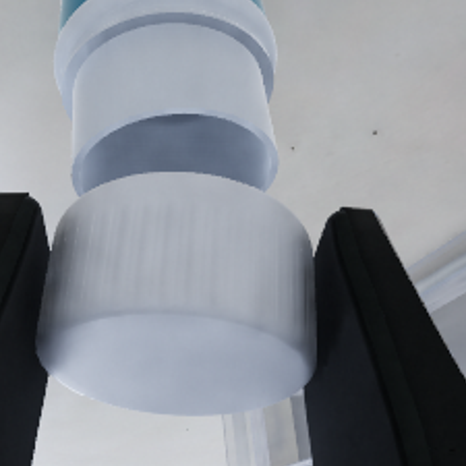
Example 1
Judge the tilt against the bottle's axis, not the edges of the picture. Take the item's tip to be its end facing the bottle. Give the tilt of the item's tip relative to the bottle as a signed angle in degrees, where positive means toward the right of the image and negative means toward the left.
+8°

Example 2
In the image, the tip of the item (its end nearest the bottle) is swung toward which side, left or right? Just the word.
right

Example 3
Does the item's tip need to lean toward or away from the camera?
It needs to lean toward the camera.

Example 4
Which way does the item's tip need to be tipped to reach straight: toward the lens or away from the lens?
Toward the lens, by 5°.

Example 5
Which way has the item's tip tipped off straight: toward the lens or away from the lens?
Away from the lens, by 5°.
